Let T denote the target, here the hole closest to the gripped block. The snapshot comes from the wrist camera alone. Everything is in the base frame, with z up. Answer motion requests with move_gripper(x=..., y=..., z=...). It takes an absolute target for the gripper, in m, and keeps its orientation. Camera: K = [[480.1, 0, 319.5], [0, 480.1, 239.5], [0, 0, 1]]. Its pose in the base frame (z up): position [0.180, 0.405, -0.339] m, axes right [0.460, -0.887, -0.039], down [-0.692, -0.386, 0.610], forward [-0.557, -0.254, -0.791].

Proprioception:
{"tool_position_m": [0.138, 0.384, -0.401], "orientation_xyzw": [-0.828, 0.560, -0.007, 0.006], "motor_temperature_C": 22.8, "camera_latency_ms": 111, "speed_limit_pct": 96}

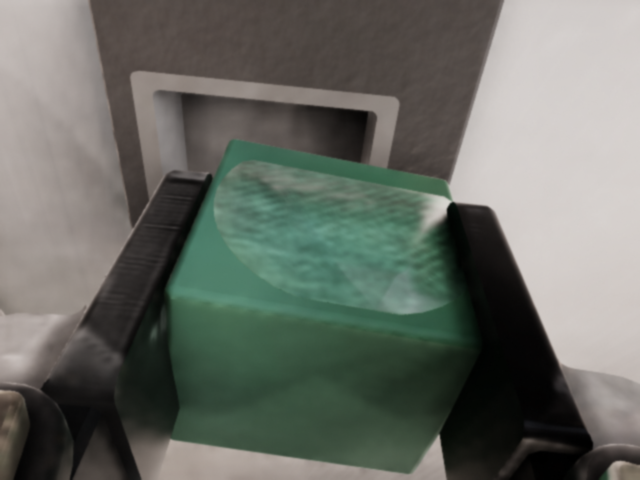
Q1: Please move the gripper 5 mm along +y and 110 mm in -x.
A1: move_gripper(x=0.028, y=0.389, z=-0.401)
